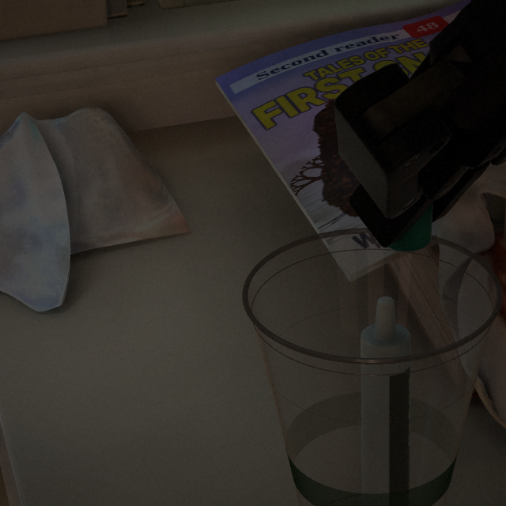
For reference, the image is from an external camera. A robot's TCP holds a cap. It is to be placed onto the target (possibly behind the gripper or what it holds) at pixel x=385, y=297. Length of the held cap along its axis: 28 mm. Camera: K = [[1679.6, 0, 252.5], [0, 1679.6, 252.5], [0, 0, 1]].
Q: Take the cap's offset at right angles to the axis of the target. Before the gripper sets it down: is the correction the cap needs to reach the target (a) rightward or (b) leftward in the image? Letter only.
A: b
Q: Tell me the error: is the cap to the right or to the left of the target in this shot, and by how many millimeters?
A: To the right, 7.2 millimeters
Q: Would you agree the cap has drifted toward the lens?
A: Yes
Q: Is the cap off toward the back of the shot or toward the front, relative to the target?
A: Toward the front
